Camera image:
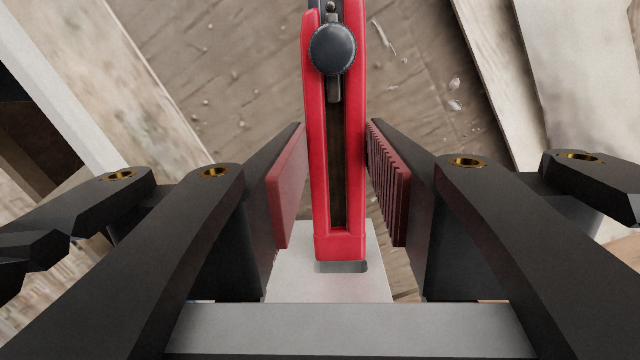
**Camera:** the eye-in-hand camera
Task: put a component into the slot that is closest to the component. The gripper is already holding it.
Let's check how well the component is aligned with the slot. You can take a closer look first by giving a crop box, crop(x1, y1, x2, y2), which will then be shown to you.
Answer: crop(250, 60, 470, 280)
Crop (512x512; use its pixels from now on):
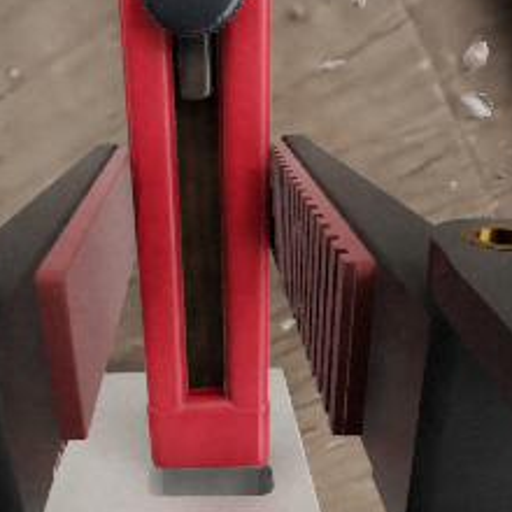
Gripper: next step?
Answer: Shift the component 6.3 mm towards the camera. Then slide it straight in.
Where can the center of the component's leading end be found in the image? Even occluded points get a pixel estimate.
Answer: [209, 459]
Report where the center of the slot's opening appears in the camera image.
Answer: [209, 478]
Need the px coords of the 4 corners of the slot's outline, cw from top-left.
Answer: [149, 463], [270, 461], [276, 495], [145, 497]
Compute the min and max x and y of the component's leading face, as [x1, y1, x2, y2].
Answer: [152, 445, 269, 473]
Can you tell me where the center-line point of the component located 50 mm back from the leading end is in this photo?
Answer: [202, 271]
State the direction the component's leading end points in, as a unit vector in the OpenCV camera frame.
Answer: [0.06, 0.94, 0.34]
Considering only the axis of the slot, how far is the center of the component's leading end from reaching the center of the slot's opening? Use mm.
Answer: 1.0 mm
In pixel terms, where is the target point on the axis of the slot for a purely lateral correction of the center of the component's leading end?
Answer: [209, 475]
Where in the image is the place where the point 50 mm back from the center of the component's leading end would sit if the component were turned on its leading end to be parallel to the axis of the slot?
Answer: [199, 270]
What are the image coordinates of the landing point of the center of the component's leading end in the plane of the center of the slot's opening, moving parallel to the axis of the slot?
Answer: [209, 462]
